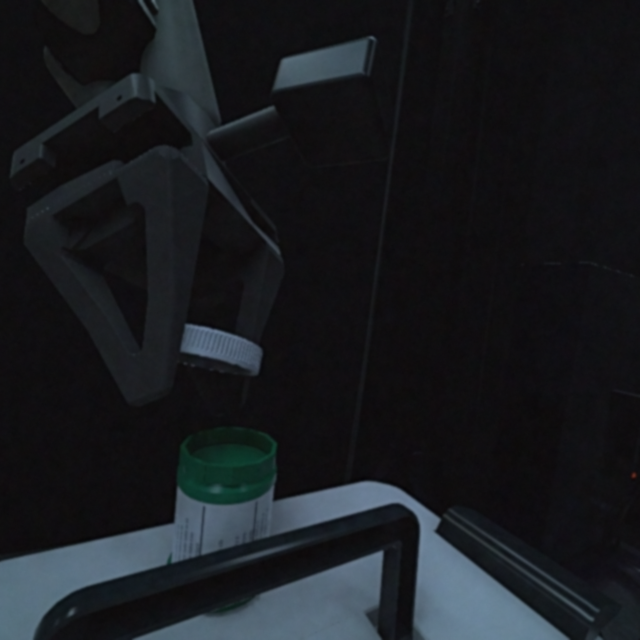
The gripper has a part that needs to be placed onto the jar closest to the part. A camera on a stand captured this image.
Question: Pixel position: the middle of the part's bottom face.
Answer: [204, 362]
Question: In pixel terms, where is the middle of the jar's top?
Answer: [230, 444]
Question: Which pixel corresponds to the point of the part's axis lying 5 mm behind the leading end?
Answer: [207, 350]
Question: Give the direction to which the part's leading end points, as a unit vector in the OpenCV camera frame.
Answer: [-0.18, 0.94, -0.29]
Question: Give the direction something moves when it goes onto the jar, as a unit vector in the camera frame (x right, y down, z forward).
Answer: [-0.11, 0.99, 0.07]
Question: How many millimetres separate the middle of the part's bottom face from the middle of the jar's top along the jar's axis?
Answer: 29.7 mm
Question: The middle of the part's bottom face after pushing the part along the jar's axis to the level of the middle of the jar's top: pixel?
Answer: [197, 439]
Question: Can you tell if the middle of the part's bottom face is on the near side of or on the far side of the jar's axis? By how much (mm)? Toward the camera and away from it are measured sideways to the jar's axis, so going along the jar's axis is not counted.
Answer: far side, 5.0 mm
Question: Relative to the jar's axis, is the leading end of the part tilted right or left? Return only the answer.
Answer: left
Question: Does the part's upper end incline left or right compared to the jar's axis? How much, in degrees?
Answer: right, 10°
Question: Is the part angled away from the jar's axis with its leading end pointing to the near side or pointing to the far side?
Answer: near side
